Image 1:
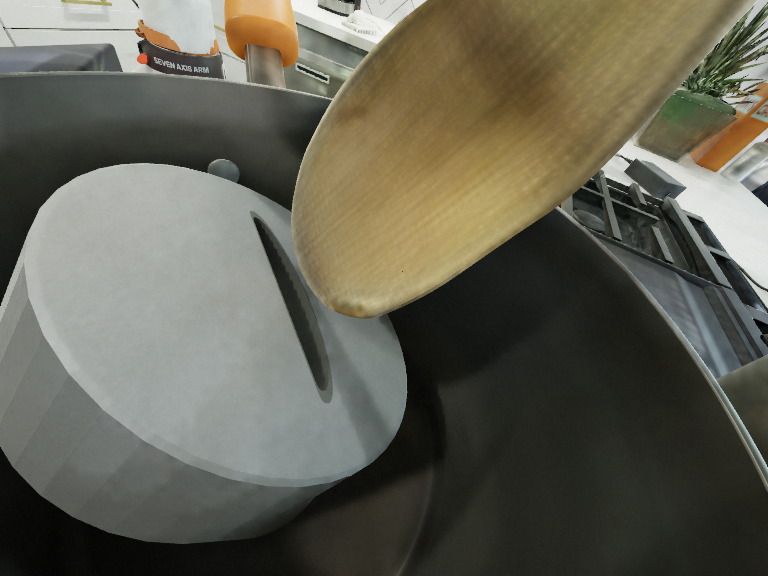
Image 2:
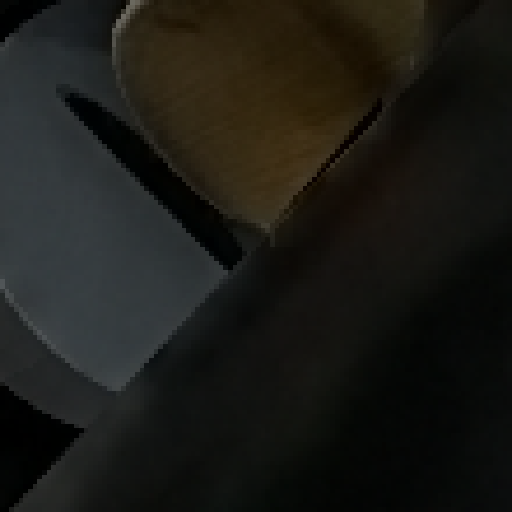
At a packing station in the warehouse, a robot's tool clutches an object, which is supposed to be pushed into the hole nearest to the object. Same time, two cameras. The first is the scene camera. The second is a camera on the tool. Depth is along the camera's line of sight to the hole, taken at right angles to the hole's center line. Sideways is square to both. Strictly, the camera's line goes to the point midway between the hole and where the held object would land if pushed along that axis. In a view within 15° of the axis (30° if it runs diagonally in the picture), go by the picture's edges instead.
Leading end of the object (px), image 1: (302, 260)
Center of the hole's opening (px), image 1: (293, 290)
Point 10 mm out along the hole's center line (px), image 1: (315, 267)
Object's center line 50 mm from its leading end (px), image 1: (445, 130)
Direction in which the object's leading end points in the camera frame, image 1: [-0.74, 0.51, 0.43]
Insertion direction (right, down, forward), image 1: [-0.70, 0.62, 0.35]
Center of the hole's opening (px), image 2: (172, 190)
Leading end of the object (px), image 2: (165, 148)
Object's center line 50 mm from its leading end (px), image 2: (312, 87)
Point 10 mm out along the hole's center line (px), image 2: (195, 175)
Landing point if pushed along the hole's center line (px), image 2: (153, 157)
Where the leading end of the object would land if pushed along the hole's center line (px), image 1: (291, 272)
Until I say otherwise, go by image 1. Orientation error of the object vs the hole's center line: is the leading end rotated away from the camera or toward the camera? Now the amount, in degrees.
Away, 6.8°
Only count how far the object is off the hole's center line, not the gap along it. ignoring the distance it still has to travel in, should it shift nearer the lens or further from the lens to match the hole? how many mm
nearer the lens, 7 mm
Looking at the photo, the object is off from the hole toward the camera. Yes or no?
No
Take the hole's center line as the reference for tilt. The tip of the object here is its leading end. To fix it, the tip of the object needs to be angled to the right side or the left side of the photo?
It needs to be angled to the right side.
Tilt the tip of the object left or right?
Right
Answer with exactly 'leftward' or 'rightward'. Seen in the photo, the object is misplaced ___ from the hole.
leftward
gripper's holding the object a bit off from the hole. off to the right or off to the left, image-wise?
to the left
